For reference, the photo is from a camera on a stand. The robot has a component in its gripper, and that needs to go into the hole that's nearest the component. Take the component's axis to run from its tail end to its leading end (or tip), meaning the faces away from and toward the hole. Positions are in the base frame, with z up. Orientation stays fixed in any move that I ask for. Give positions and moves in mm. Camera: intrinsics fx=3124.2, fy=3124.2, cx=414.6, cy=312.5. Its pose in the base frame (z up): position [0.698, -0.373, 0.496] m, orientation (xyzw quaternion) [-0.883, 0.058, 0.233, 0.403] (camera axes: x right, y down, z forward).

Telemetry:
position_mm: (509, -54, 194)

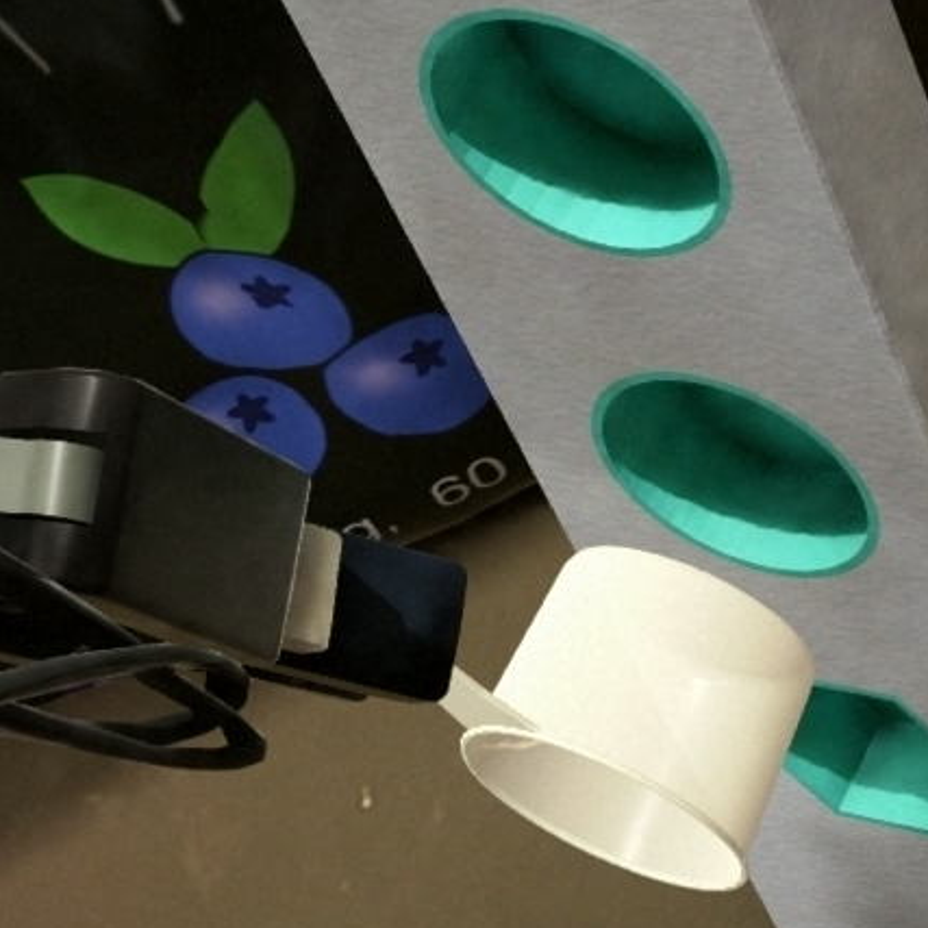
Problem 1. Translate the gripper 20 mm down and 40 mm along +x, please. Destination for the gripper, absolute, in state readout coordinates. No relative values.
(549, -54, 174)
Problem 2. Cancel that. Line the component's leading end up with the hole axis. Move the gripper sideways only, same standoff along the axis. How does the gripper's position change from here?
(4, -2, 13)
